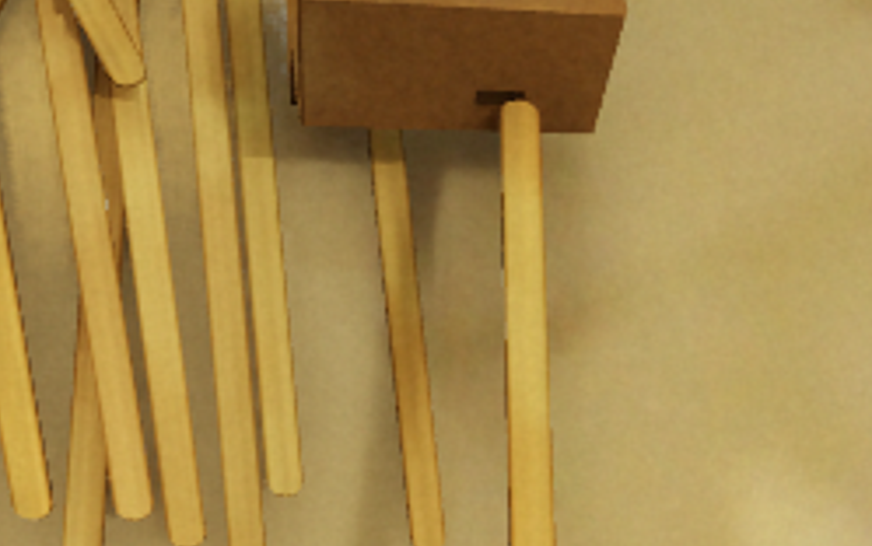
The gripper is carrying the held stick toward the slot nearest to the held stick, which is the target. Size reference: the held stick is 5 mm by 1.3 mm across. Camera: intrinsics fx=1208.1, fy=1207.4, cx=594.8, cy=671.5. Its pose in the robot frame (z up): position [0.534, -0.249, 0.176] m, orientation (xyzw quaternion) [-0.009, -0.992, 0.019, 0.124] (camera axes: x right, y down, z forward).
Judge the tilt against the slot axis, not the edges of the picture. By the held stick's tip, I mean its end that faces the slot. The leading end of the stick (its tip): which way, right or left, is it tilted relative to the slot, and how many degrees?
Right, 6°

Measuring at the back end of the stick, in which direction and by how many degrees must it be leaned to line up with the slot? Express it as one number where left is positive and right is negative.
-6°

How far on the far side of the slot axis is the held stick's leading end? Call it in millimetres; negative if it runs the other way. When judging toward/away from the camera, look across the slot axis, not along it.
0.8

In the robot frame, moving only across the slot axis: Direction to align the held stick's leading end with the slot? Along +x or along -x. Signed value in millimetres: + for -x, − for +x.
-2.5

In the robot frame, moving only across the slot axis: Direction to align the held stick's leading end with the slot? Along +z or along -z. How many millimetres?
0.1 mm +z

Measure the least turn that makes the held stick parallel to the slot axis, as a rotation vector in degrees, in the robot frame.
[1, -2, 6]

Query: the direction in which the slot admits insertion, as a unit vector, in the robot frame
[0.07, -0.95, -0.30]

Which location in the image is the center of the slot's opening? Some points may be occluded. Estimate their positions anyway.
(499, 98)

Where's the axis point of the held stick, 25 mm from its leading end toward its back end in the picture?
(524, 270)

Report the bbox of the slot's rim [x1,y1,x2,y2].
[473, 89, 524, 107]

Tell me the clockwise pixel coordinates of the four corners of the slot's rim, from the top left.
(475, 89), (524, 91), (521, 107), (473, 105)

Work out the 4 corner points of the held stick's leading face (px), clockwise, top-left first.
(501, 98), (538, 103), (536, 110), (500, 106)

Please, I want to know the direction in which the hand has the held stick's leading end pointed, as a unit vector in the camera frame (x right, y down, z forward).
[-0.04, -0.95, 0.32]

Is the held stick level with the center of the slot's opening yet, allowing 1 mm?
yes

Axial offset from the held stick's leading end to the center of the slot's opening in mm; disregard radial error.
0.8 mm

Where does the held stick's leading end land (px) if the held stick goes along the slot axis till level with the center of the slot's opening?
(518, 99)

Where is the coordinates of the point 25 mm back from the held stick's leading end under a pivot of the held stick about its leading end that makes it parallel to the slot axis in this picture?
(547, 270)
